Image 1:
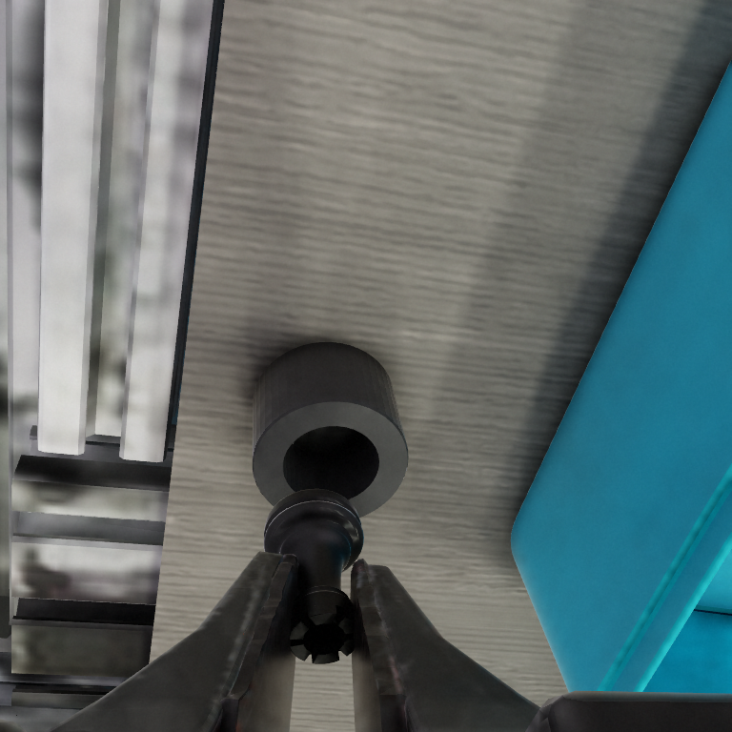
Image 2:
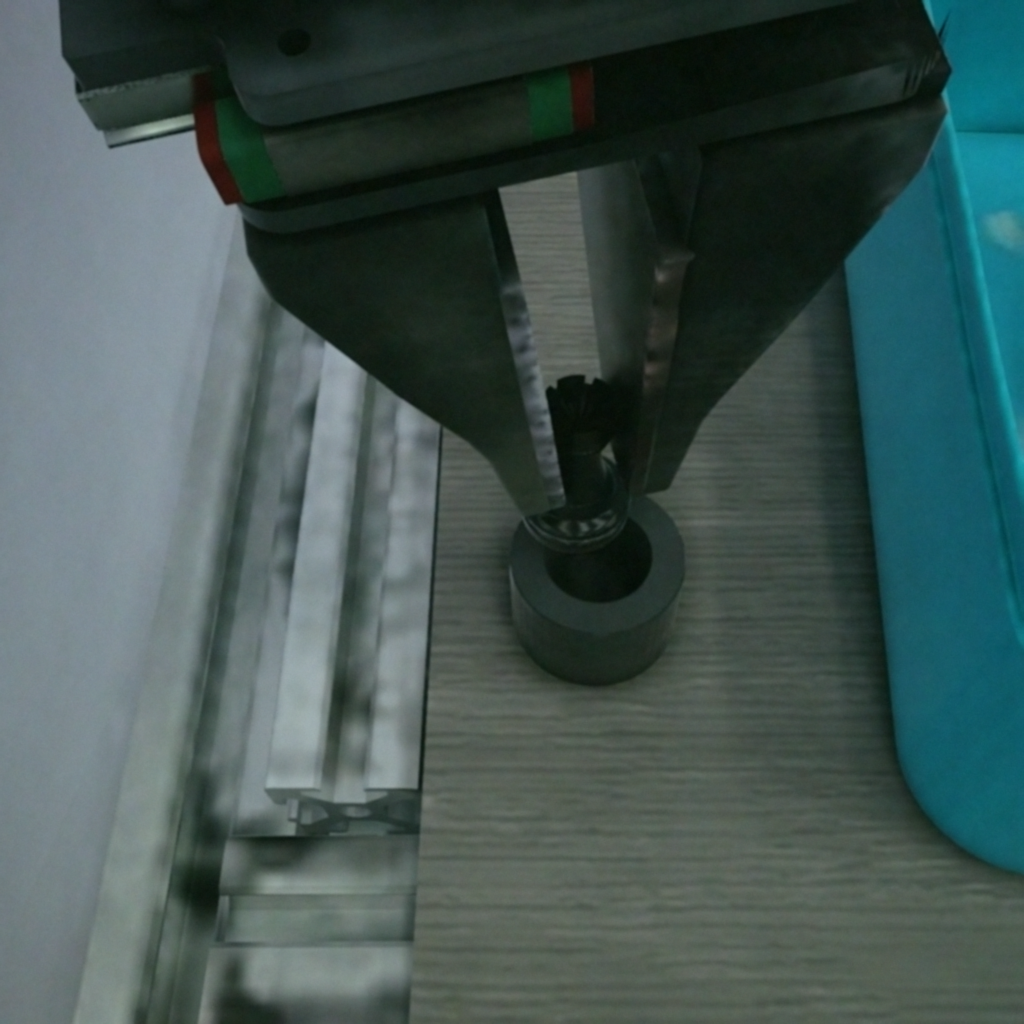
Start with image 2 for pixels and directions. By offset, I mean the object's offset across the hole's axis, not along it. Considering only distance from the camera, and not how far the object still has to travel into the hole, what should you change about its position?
Move it farther from the camera
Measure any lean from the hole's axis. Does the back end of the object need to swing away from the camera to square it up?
No
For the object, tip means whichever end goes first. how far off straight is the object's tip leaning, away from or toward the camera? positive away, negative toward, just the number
-2°
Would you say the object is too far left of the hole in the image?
Yes
